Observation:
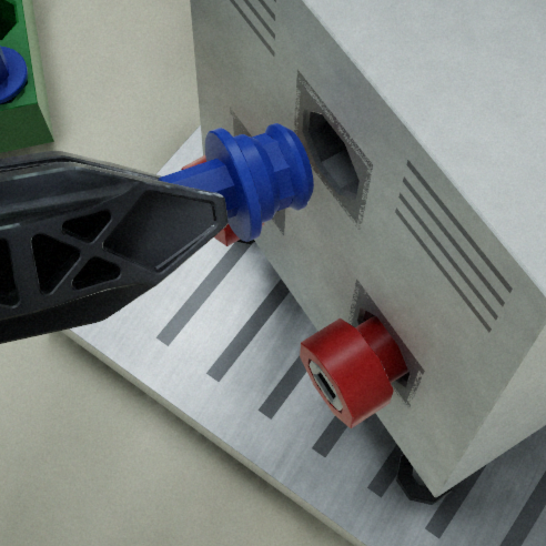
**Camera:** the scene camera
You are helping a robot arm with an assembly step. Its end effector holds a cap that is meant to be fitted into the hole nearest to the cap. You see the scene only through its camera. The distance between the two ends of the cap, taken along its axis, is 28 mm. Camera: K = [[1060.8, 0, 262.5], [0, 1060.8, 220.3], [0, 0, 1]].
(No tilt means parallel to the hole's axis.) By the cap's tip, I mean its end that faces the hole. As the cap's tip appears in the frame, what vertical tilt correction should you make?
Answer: Tip tilted up
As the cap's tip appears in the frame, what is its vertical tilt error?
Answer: Tip tilted down
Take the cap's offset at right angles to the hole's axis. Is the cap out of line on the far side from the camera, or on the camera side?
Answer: On the camera side, 9.2 mm.
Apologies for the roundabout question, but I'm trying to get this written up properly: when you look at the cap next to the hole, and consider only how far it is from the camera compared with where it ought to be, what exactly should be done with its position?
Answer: Move it farther from the camera
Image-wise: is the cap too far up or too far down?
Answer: Too far up
